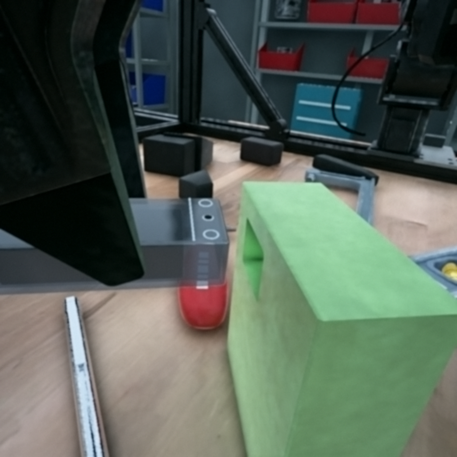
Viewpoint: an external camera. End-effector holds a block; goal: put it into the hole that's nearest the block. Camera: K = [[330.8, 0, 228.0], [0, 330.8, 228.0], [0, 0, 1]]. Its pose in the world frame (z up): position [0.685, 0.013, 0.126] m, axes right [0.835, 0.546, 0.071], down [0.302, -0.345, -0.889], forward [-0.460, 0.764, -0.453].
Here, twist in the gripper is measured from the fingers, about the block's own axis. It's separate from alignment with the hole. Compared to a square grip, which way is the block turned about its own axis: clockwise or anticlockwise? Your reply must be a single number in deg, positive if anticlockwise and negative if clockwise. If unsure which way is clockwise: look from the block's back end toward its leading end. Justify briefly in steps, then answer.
Across its leading end, its midline runs from (220, 260) to (224, 217)
Square in the fingers, that would run from (220, 262) to (224, 216)
So it's rolled about 6° clockwise
Final answer: -6

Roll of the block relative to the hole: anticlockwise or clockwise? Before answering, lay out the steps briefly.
Across its leading end, its midline runs from (220, 260) to (224, 217)
Matched to the hole, that would run from (221, 262) to (224, 215)
So it's rolled about 8° clockwise
Final answer: Clockwise

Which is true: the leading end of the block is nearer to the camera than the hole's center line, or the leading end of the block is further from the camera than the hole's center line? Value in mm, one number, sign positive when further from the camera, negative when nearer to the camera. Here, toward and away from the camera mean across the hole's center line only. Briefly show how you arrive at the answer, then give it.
Leading end at (222, 240), hole at (251, 257)
Gap along the axis ≈ 10.5 mm
Pushed straight in, it lands at (254, 239)
Its miss has a component of 3.5 px nearer to the camera
Scale that way ≈ 0.72 px/mm
Offset = 3.5 / 0.72 = 4.9 mm
Final answer: -4.9

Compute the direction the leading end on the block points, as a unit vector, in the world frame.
[0.74, 0.67, 0.01]

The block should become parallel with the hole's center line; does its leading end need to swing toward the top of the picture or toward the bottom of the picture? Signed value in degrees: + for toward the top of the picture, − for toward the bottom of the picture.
-1

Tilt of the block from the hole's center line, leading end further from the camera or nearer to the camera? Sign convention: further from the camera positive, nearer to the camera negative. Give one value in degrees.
0

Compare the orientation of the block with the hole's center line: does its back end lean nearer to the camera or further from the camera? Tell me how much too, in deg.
0°

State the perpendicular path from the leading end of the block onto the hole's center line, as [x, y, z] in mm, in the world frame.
[-0.8, 0.9, -7.4]

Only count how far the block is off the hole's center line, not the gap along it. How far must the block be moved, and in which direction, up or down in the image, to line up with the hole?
5.7 mm down

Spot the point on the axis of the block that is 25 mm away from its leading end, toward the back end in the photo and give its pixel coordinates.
(141, 241)

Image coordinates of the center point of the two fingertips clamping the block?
(128, 254)

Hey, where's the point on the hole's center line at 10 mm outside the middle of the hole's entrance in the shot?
(222, 257)

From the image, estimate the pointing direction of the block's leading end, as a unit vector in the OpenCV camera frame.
[0.99, -0.01, 0.17]

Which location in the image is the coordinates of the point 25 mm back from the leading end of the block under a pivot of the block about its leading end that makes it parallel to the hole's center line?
(141, 240)
